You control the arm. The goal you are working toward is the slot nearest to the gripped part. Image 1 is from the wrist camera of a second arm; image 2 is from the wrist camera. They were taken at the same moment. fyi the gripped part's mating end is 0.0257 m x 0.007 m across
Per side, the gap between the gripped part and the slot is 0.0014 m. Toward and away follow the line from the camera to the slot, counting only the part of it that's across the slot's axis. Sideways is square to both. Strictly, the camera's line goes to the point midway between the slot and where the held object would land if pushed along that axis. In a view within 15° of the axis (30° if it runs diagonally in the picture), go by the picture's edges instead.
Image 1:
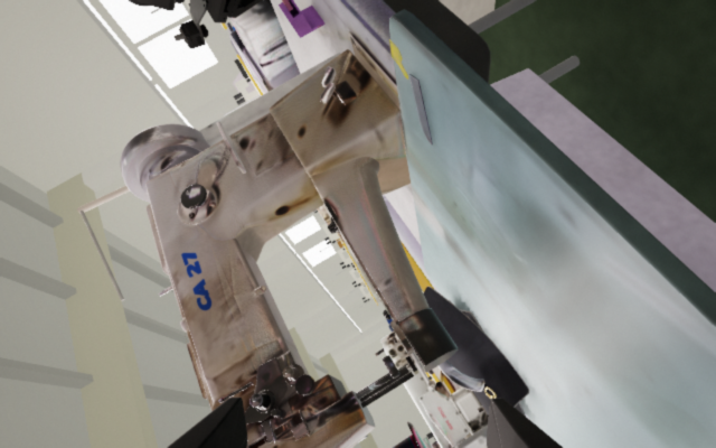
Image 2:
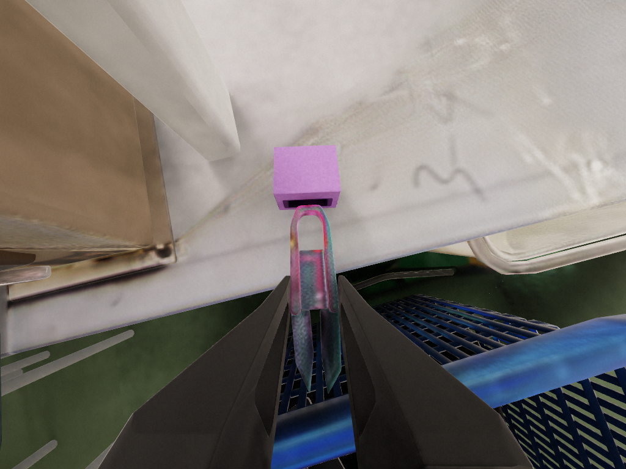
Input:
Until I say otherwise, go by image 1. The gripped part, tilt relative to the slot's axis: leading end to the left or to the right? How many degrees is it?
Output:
Right, 0.4 degrees
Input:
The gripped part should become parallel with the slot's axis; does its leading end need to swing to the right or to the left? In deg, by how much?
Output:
Left, 0.4 degrees
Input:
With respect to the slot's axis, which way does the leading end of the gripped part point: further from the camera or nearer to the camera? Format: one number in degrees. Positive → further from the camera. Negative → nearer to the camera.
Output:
-0.3
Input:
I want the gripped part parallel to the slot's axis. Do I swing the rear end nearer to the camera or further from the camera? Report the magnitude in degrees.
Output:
Nearer, 0.3 degrees
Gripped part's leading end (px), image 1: (289, 7)
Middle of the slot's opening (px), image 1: (291, 8)
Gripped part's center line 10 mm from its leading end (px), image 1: (286, 2)
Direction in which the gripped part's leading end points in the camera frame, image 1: [0.29, 0.19, 0.94]
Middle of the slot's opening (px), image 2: (307, 203)
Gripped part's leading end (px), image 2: (309, 207)
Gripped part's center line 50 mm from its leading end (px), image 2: (313, 281)
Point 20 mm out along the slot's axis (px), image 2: (309, 229)
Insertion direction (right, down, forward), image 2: [-0.05, -0.95, 0.32]
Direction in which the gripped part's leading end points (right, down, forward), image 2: [-0.06, -0.94, 0.32]
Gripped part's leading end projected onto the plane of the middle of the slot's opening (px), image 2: (308, 202)
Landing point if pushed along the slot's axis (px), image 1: (290, 8)
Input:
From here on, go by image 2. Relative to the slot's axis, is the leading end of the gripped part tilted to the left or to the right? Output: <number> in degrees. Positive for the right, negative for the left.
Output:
-0.3
